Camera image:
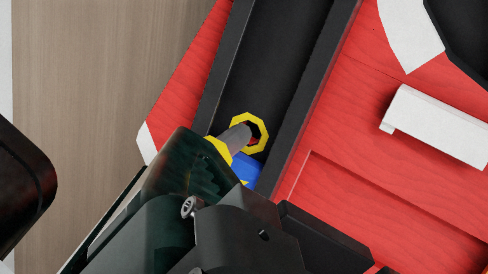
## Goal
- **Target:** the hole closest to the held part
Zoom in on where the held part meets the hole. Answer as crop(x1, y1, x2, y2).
crop(190, 70, 290, 170)
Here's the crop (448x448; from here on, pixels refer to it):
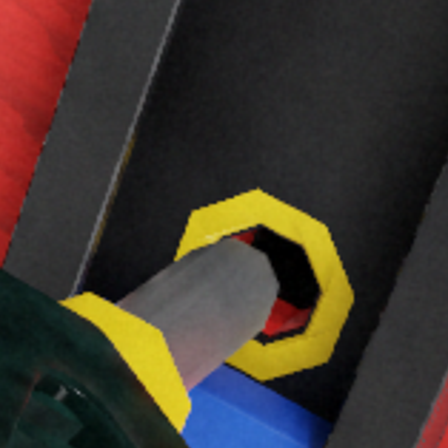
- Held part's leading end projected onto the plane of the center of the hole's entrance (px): [282, 249]
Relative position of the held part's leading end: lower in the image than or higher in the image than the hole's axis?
Higher
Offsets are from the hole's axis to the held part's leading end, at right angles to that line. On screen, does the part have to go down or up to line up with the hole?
Down
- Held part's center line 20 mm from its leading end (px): [148, 350]
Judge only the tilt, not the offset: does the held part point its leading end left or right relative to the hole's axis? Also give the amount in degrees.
Left, 1°
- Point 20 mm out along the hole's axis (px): [170, 352]
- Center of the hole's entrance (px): [260, 286]
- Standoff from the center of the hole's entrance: 0.97 cm
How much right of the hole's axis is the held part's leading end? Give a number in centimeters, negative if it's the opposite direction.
+0.23
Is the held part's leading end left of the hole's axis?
No
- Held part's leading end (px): [240, 278]
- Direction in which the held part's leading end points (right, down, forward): [0.39, -0.31, 0.86]
